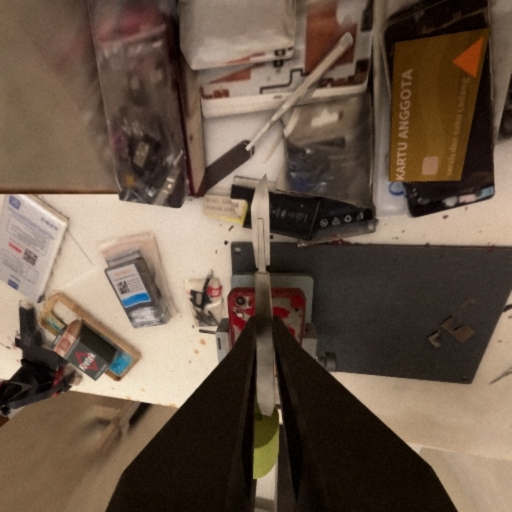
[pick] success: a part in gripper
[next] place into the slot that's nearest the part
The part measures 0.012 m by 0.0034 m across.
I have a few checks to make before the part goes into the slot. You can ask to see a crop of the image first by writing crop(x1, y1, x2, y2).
crop(230, 350, 330, 450)
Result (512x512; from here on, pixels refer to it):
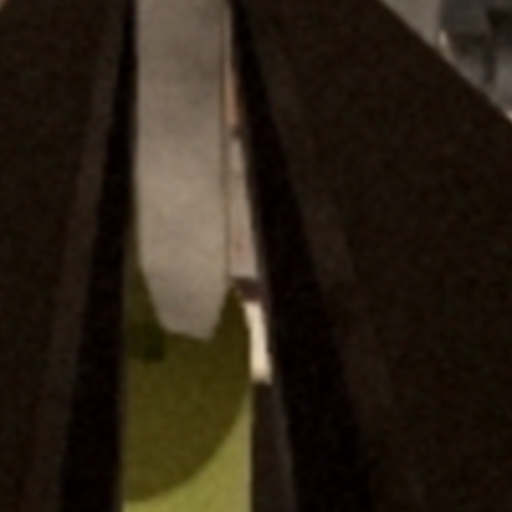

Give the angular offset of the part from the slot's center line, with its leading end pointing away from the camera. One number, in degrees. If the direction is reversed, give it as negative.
-1

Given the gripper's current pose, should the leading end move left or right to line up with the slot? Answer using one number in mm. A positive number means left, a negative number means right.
9

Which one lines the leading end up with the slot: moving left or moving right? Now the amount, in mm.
9 mm left

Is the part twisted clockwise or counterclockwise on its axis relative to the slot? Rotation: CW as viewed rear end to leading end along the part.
clockwise

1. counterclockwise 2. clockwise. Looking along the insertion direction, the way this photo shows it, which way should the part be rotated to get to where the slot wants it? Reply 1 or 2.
1

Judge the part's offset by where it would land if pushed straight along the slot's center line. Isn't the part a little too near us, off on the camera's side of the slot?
Yes

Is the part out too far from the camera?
No

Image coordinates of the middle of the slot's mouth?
(118, 338)

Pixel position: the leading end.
(188, 325)

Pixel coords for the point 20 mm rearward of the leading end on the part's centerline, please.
(184, 208)

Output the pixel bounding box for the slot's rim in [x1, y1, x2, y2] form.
[68, 315, 167, 362]

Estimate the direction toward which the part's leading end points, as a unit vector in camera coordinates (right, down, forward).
[0.04, 0.96, 0.29]

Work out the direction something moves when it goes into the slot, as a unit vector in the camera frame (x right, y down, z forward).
[0.02, 0.95, 0.31]

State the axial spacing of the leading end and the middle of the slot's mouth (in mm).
8

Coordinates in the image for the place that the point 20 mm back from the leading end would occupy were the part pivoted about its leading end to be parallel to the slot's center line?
(187, 211)

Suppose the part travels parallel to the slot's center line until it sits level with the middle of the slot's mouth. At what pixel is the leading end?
(188, 367)
